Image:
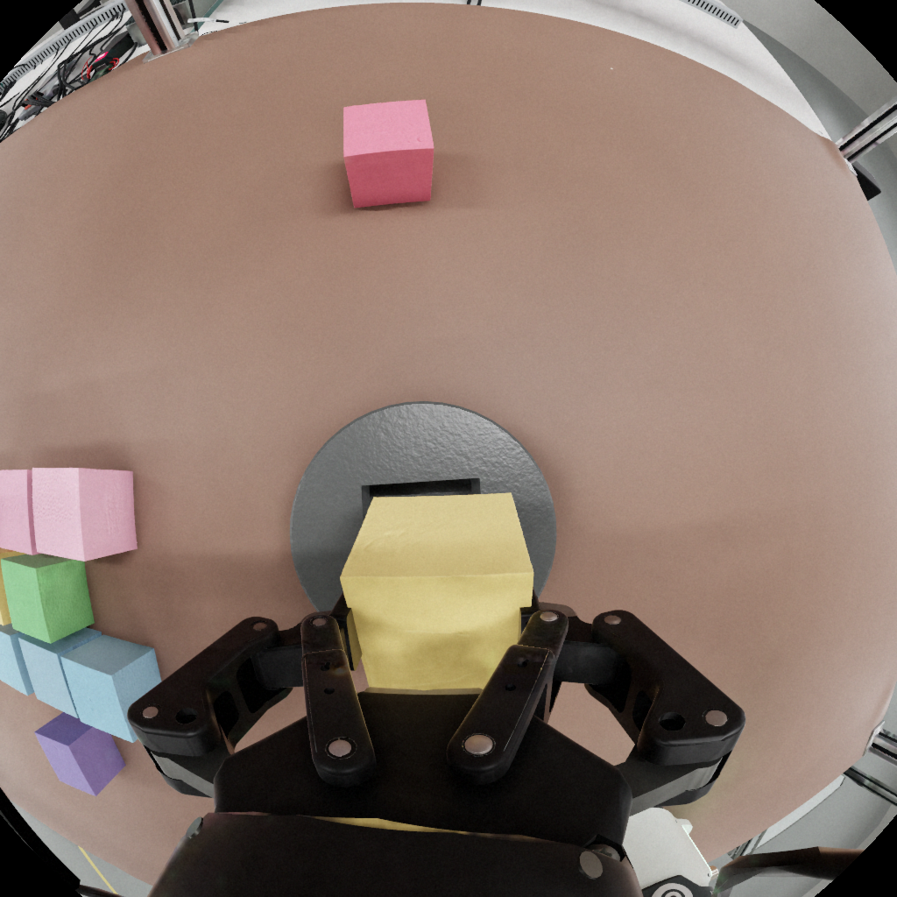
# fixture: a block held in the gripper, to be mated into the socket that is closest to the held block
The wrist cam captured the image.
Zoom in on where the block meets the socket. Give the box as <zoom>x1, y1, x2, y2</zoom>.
<zoom>320, 420, 610, 710</zoom>
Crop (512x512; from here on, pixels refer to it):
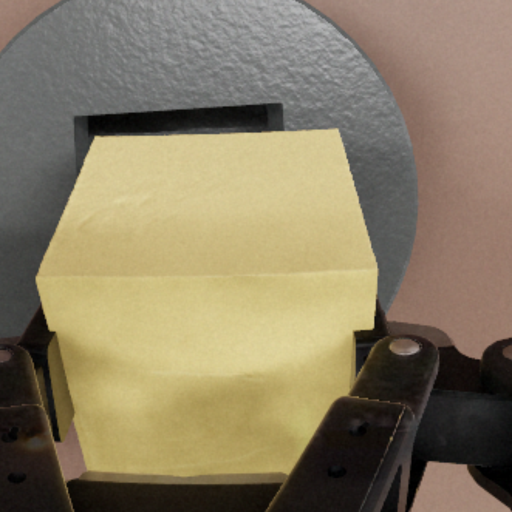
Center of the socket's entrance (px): x=184, y=211
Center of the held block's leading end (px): x=221, y=231
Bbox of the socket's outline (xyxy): [72, 102, 293, 313]
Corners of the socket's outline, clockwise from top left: x=72, y=115, x=282, y=102, x=293, y=298, x=88, y=313
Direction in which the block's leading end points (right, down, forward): [0.03, -0.33, 0.94]
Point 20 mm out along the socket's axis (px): x=185, y=223
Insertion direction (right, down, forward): [-0.08, 0.06, 0.99]
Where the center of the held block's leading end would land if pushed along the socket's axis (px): x=215, y=214

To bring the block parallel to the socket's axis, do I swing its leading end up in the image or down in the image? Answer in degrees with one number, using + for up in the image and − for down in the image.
-23

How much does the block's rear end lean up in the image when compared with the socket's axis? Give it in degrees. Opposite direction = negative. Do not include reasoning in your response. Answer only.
-23

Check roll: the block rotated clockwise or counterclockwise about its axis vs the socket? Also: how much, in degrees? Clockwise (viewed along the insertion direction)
0°

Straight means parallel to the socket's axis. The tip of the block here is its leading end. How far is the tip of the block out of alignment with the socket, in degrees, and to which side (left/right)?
6 degrees, right

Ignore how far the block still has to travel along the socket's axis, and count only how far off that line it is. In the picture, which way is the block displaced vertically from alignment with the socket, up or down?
Down

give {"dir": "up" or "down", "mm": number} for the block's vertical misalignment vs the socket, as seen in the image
{"dir": "down", "mm": 1.3}
